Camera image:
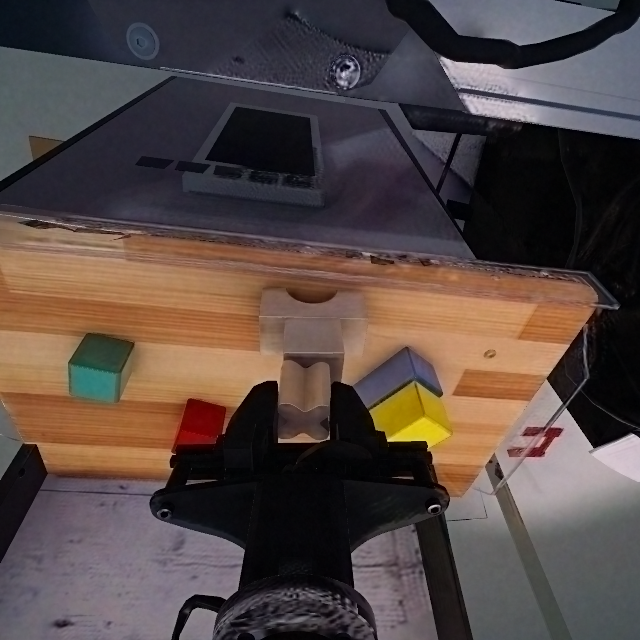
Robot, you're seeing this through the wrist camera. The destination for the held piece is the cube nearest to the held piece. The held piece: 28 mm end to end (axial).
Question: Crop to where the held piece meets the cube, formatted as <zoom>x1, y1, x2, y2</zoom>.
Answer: <zoom>250, 310, 380, 440</zoom>
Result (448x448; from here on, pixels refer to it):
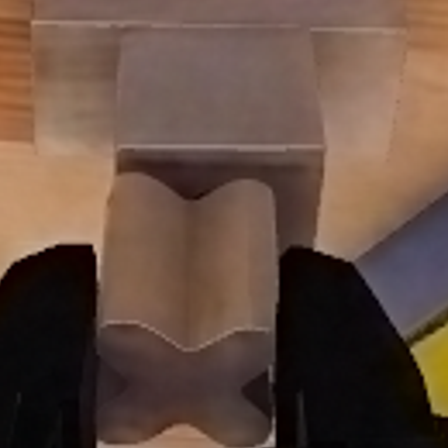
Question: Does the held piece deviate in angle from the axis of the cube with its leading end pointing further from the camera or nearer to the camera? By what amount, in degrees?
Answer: 2 degrees further
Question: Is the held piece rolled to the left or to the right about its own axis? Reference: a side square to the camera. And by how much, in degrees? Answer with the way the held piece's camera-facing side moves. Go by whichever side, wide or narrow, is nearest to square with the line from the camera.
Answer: 2 degrees right
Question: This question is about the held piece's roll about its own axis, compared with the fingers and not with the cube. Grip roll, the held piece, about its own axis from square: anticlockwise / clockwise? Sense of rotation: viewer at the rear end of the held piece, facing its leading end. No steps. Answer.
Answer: Clockwise
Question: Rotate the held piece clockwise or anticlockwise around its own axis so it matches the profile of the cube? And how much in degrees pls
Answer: 1 degree anticlockwise
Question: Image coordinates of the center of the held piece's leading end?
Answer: x=188, y=236
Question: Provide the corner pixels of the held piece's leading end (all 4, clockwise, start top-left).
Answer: x=106, y=170, x=277, y=177, x=262, y=298, x=103, y=292
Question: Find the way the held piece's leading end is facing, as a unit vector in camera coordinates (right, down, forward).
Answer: [-0.02, -0.59, 0.81]
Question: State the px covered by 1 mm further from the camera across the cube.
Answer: 4.8
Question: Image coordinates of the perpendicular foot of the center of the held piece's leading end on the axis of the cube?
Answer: x=218, y=237
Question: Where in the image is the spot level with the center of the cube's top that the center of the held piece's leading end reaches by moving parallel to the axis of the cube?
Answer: x=187, y=220
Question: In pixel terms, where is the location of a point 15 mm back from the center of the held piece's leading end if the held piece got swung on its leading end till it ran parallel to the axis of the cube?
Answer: x=188, y=317
